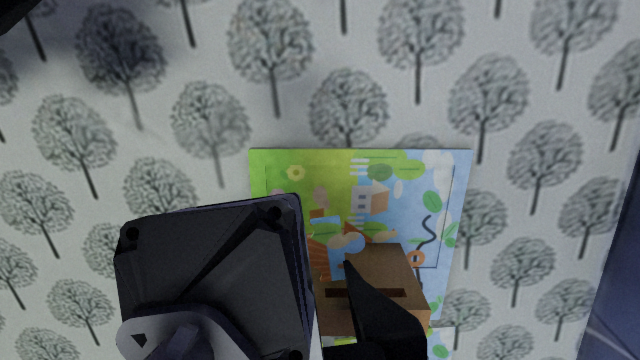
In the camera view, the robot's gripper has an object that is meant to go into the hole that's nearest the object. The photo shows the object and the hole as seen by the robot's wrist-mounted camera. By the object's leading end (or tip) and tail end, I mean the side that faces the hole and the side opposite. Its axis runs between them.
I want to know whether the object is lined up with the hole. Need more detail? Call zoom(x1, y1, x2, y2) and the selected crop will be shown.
zoom(160, 30, 490, 360)
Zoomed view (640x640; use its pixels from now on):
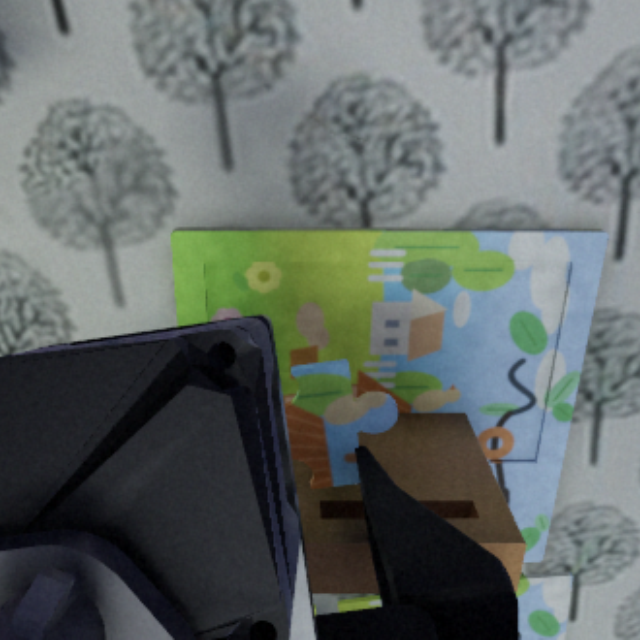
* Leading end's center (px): (293, 489)
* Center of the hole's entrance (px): (398, 509)
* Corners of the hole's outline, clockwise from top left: (319, 500), (472, 500), (479, 518), (321, 518)
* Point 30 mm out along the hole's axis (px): (407, 426)
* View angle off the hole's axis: 49 degrees
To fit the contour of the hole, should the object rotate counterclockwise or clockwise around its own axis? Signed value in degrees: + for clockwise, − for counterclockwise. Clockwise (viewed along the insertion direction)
0
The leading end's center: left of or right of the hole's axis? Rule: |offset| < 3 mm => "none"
Left
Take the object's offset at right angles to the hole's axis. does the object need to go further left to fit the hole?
no
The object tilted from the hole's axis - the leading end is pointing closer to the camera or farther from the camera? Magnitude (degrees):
3 degrees farther
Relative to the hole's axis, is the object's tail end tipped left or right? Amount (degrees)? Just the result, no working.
8 degrees left
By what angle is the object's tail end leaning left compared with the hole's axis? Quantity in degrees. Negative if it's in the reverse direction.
8
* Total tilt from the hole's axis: 8 degrees
